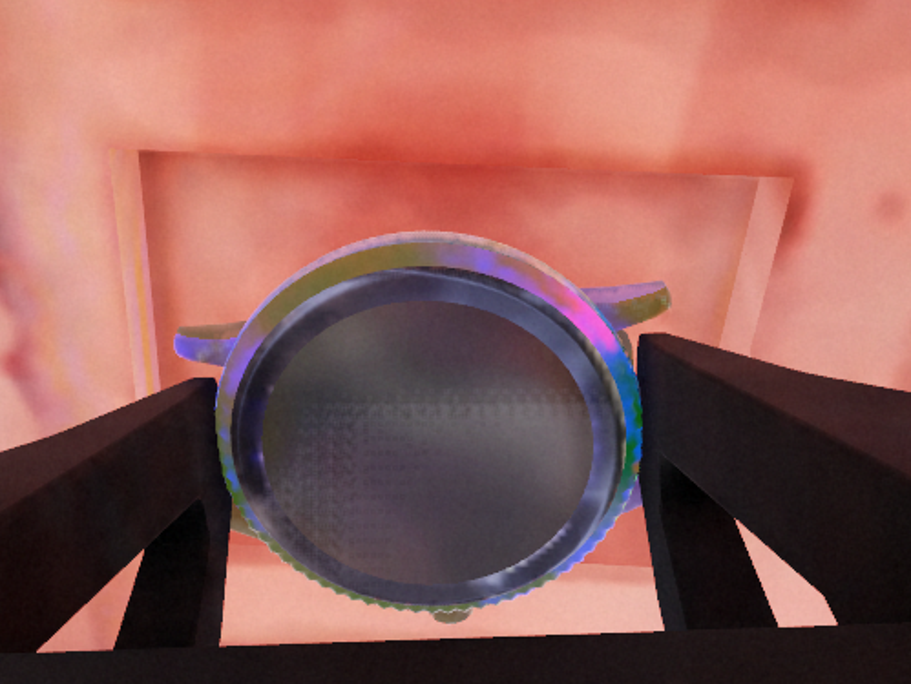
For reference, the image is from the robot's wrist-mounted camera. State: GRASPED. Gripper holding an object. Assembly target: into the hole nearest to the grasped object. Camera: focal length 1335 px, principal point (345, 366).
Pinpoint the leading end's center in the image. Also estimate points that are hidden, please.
(428, 396)
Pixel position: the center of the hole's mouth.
(430, 381)
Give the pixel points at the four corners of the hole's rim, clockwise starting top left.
(101, 144), (796, 175), (697, 572), (150, 539)
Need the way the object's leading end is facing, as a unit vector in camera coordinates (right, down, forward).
[0.08, -0.46, 0.88]
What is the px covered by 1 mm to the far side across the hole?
6.9
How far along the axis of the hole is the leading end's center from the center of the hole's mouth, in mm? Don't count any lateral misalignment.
7 mm
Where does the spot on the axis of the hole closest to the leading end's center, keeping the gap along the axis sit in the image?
(429, 421)
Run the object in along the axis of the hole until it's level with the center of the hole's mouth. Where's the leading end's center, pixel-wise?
(430, 356)
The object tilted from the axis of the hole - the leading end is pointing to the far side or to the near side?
far side
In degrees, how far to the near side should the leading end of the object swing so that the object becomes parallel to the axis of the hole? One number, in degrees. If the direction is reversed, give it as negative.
11
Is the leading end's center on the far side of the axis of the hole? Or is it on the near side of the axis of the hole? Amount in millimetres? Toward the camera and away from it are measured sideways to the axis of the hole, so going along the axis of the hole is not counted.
near side, 4 mm
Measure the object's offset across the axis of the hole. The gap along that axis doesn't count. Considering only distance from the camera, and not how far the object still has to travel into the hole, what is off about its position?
It is too close to the camera
